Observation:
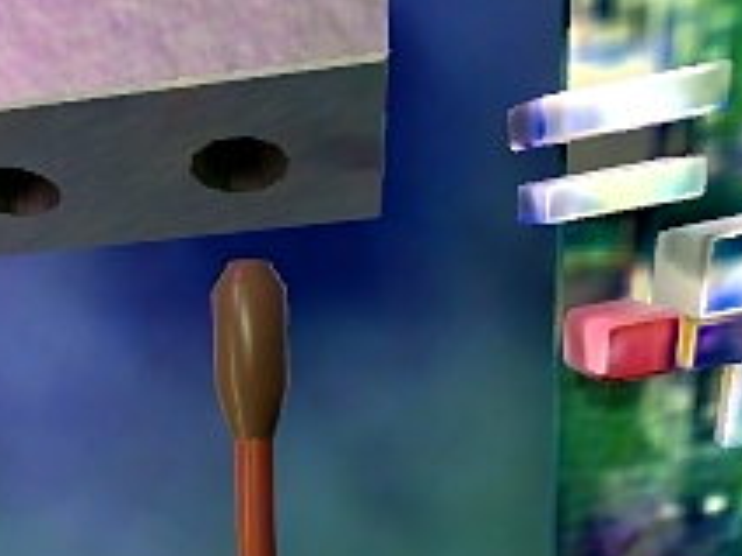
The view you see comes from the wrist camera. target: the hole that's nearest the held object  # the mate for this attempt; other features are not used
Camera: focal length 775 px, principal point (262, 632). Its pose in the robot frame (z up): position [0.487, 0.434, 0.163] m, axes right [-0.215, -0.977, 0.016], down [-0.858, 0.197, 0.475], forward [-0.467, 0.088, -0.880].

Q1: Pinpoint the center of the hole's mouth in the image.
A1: (239, 166)

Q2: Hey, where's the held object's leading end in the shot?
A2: (248, 263)

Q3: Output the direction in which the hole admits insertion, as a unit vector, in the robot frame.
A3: [0.89, -0.16, -0.43]

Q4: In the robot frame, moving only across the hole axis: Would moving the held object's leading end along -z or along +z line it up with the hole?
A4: -z

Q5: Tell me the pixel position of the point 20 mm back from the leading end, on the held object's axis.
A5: (253, 439)

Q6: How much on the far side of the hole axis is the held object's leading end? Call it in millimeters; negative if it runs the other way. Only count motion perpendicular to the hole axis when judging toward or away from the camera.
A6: -2

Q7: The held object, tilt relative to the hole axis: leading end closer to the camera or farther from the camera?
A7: closer

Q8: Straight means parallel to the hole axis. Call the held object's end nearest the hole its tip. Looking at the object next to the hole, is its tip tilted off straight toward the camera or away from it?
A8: Its tip is tilted off toward the camera.

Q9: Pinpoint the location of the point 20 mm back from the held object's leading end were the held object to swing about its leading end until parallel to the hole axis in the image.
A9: (255, 435)

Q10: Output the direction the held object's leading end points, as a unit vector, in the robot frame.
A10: [0.95, -0.18, -0.24]

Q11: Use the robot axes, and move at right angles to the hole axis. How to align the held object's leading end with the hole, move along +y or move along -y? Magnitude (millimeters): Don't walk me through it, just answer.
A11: 1 mm +y

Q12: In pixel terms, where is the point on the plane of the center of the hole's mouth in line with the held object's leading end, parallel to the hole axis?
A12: (244, 155)

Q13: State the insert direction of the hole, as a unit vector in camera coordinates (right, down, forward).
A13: [-0.04, -1.00, -0.05]

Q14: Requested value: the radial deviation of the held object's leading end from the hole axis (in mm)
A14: 2
